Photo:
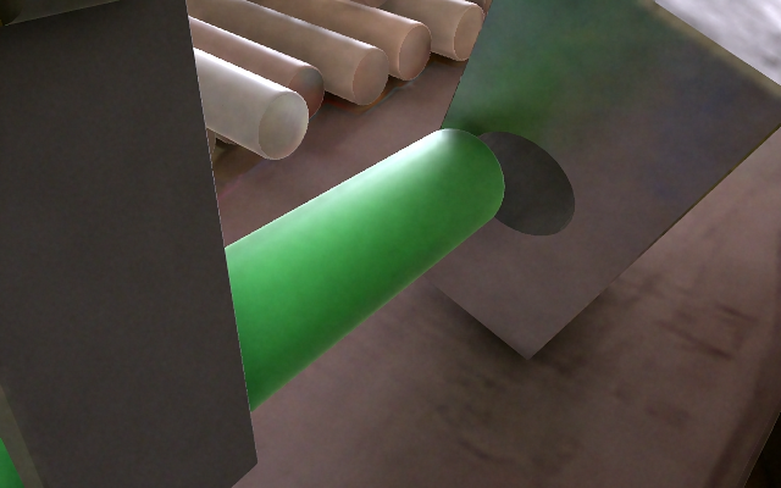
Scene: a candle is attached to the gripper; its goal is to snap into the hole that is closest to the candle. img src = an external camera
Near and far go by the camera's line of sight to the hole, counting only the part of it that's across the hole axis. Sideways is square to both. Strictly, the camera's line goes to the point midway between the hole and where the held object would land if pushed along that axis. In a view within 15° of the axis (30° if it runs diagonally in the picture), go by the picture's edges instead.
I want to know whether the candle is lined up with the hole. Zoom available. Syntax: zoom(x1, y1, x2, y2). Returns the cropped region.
zoom(190, 0, 620, 430)
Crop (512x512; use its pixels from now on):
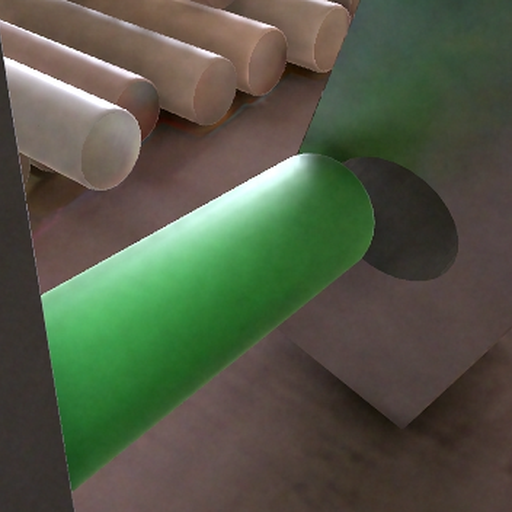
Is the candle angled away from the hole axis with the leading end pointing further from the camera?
Yes
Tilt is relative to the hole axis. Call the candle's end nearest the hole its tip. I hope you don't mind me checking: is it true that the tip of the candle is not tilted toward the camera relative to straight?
Yes
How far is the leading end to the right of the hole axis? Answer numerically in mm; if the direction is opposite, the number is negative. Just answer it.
-10.1
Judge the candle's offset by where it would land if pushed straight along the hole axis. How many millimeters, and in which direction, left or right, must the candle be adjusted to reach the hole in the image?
10.1 mm, right
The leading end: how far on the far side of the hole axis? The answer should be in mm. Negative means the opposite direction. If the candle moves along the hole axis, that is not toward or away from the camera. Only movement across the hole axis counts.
7.2
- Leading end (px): [320, 211]
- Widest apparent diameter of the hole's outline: 152 px
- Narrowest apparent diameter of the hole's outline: 99 px
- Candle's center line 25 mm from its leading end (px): [241, 264]
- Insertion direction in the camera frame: [0.61, -0.62, 0.49]
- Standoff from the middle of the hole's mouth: 3.2 mm
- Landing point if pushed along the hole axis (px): [330, 202]
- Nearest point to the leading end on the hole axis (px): [379, 232]
